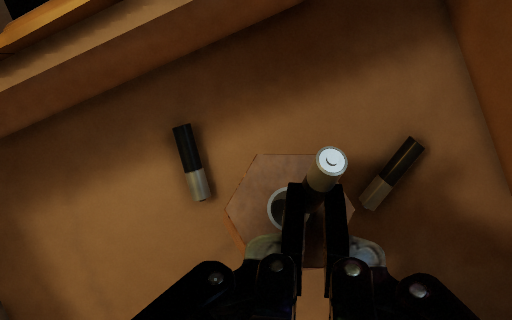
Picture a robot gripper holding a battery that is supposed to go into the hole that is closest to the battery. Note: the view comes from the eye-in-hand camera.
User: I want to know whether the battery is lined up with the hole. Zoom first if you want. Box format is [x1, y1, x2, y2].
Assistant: [260, 160, 390, 290]
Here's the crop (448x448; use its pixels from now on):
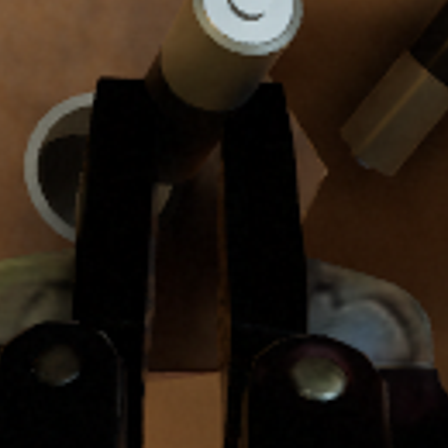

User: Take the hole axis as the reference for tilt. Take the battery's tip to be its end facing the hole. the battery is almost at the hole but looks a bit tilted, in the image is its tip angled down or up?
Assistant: its tip is angled down.

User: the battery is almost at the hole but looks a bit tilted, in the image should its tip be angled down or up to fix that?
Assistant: its tip should be angled up.

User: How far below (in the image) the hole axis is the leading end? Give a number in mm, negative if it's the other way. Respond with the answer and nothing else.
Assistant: -3.1

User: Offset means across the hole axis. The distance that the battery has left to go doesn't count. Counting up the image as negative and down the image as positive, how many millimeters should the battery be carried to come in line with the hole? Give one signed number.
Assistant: +3.1 mm

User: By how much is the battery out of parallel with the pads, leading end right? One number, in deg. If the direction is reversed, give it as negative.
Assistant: -10.4

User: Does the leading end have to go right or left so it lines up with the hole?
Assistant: Left

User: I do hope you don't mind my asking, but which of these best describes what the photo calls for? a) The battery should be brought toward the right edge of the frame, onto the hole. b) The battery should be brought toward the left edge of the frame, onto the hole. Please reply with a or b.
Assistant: b
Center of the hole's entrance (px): (104, 170)
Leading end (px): (161, 143)
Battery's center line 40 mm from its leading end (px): (242, 13)
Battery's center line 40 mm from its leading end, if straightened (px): (234, 76)
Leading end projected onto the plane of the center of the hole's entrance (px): (160, 144)
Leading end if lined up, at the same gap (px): (105, 169)
